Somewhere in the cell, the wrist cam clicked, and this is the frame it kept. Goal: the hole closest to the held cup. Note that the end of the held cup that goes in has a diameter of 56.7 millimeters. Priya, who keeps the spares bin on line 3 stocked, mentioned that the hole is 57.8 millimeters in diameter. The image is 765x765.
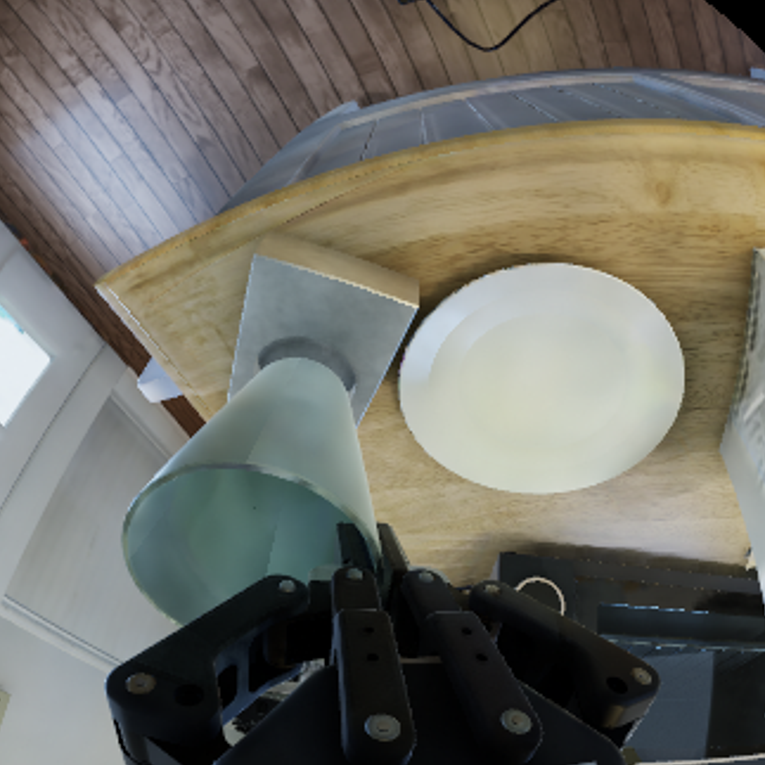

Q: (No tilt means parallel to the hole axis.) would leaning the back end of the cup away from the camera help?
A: yes

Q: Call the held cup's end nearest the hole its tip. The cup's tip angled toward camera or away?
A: away
